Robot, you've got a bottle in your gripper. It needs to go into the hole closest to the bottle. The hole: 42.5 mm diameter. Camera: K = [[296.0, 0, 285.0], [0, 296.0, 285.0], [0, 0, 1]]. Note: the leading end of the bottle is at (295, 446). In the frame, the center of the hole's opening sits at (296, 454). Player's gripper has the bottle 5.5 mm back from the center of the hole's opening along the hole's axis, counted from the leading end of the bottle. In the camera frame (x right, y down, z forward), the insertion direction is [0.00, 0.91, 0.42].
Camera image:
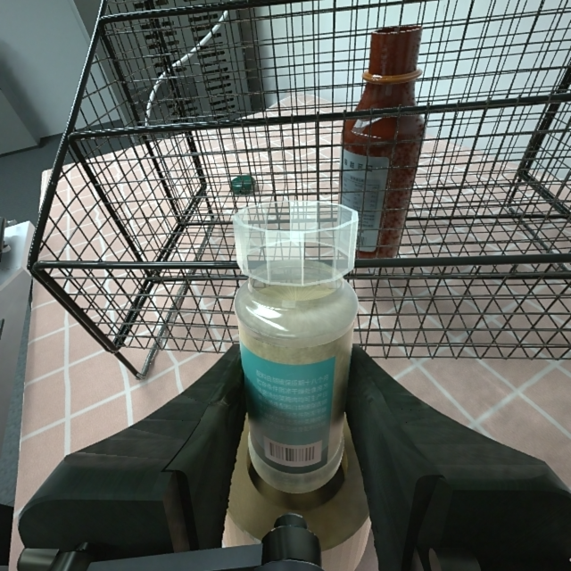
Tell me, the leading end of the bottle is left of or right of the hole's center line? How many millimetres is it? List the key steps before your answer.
Leading end at (295, 446), hole at (296, 454)
Gap along the axis ≈ 5.5 mm
Pushed straight in, it lands at (295, 455)
Its miss has a component of 1.2 px left
Scale that way ≈ 2.36 px/mm
Offset = 1.2 / 2.36 = 0.5 mm
So: 0.5 mm left

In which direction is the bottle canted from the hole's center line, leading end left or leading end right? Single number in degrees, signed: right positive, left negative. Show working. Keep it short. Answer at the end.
Leading end at (295, 446)
50 mm back along its center line: (295, 353)
If it were straight, that would be at (298, 348)
The difference has a component of 2.6 px left
At about 2.94 px/mm, that's 2.6 / 2.94 = 0.9 mm
Its rear end leans asin(0.9 / 50) = 1° that way, so its leading end points right
So: +1

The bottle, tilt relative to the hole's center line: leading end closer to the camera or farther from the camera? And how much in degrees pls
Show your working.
If it were straight, the bottle would be seen about 36° from end-on
It's seen about 33° from end-on
Its rear end leans 36 - 33 = 3° closer to the camera, so its leading end points farther from the camera
So: 3° farther
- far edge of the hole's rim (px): (297, 414)
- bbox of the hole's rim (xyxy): [246, 414, 347, 509]
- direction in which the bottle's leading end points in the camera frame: [0.02, 0.88, 0.47]
